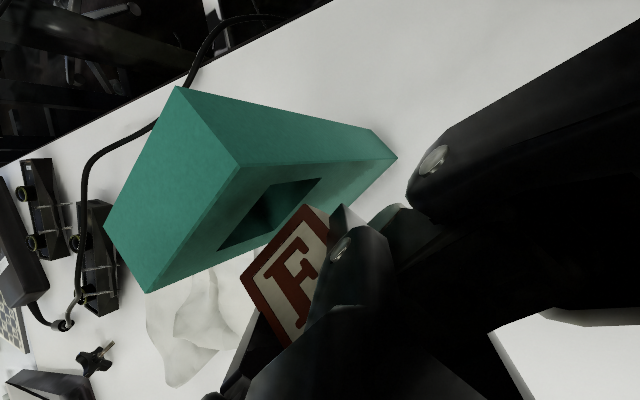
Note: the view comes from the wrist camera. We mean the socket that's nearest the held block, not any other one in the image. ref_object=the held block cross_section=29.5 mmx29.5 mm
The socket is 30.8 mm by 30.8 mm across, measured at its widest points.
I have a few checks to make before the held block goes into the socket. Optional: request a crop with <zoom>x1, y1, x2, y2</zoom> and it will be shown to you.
<zoom>100, 140, 340, 380</zoom>
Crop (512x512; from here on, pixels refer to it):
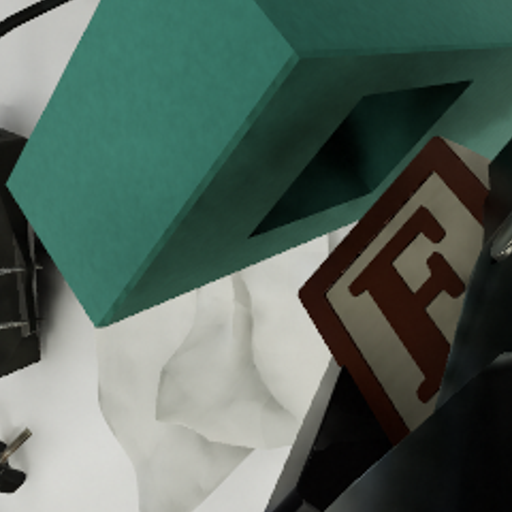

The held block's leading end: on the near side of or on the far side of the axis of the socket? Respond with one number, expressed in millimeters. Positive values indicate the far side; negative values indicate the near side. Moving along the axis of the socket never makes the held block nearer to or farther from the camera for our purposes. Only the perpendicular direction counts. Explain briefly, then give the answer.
Leading end at (422, 228), socket at (368, 153)
Gap along the axis ≈ 14.5 mm
Pushed straight in, it lands at (365, 156)
Its miss has a component of 0.2 px to the far side
Scale that way ≈ 1.84 px/mm
Offset = 0.2 / 1.84 = 0.1 mm
Answer: 0.1

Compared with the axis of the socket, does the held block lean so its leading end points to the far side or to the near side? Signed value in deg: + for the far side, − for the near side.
19

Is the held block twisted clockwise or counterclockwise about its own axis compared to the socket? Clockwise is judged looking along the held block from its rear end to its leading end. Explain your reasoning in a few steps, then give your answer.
Across its leading end, its midline runs from (361, 297) to (487, 156)
Matched to the socket, that would run from (378, 296) to (473, 153)
So it's rolled about 15° clockwise
Answer: clockwise

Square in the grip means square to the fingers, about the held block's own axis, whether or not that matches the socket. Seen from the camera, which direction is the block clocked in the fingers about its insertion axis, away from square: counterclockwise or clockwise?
clockwise

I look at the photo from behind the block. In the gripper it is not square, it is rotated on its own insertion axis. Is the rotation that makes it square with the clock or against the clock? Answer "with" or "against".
against

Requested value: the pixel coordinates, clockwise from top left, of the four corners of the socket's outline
(363, 95), (475, 79), (372, 192), (246, 239)

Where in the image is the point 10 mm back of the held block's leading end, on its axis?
(461, 277)

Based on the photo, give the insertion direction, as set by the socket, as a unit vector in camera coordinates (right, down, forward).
[-0.63, -0.74, 0.22]

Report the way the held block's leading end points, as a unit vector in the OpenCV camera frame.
[-0.59, -0.62, 0.52]

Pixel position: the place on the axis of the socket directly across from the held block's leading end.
(426, 226)

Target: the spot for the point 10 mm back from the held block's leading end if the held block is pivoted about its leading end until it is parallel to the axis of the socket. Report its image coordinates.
(464, 281)

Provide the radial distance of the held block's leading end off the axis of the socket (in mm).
0.6 mm
